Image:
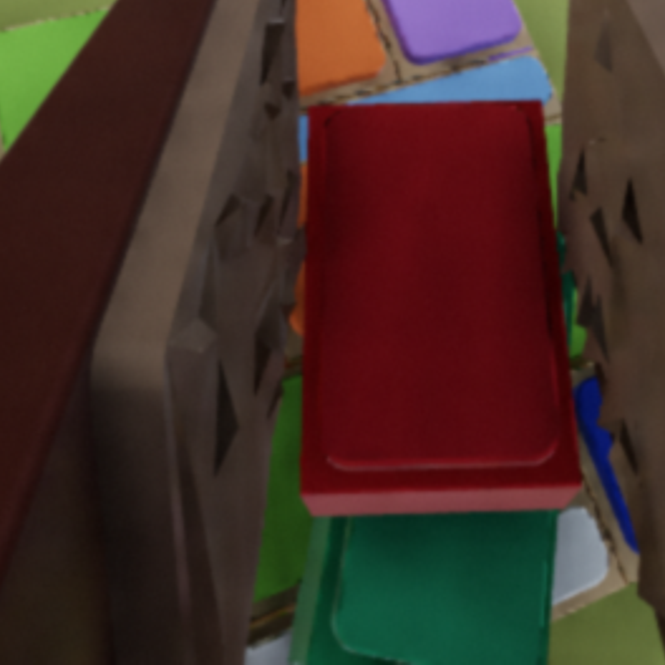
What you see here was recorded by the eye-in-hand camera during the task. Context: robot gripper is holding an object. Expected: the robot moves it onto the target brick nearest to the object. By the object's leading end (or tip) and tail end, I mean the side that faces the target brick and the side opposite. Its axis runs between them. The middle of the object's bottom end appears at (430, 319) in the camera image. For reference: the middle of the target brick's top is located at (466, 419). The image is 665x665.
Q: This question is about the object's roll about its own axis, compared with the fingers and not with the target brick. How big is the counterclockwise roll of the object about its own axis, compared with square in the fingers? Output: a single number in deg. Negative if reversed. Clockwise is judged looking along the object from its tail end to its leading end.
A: +0.9
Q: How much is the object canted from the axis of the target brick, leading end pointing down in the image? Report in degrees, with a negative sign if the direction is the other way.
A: +1.3
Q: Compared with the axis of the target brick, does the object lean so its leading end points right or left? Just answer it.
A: Right
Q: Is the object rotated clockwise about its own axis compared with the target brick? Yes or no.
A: No
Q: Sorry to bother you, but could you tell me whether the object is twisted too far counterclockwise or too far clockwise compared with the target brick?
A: Counterclockwise
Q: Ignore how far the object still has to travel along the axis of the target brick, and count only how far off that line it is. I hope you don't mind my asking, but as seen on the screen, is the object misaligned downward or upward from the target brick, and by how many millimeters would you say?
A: Upward, 5.5 mm
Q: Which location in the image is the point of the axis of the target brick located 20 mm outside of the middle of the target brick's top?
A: (561, 358)
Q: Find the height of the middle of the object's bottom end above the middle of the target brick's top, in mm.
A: 4.5 mm
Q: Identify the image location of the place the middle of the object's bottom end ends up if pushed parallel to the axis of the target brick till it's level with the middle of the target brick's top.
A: (415, 334)
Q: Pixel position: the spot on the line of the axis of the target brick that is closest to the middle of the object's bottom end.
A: (484, 407)
